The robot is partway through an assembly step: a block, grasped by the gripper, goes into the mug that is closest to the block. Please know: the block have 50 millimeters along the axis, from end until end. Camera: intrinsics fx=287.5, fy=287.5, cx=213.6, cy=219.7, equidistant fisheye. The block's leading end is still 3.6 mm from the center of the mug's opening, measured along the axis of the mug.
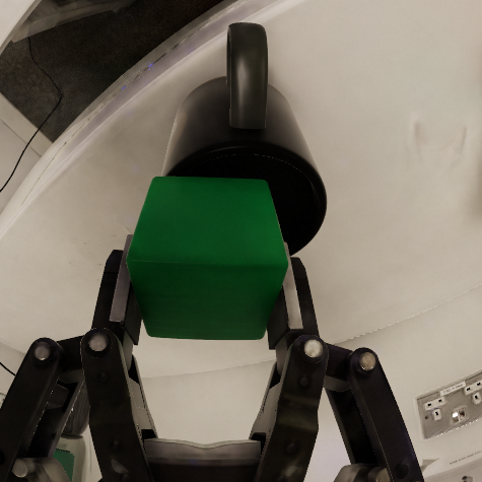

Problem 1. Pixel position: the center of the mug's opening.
(242, 221)
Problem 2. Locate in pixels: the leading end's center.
(208, 220)
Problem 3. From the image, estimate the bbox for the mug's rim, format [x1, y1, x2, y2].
[163, 155, 319, 266]
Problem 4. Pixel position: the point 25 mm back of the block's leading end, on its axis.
(207, 259)
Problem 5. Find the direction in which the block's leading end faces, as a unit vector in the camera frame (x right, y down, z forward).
[0.00, -0.63, 0.78]
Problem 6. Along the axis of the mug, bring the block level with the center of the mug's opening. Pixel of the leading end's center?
(208, 215)
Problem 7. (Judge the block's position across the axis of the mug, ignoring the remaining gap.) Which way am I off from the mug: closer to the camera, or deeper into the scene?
Closer to the camera.
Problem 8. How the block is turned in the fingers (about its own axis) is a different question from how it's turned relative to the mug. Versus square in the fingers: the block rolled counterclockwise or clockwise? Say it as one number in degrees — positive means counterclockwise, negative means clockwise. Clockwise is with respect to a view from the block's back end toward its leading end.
1
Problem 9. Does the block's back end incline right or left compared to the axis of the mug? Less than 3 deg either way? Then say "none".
none
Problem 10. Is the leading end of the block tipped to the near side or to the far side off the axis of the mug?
Far side
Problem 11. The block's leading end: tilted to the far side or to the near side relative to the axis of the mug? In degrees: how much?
Far side, 7 deg
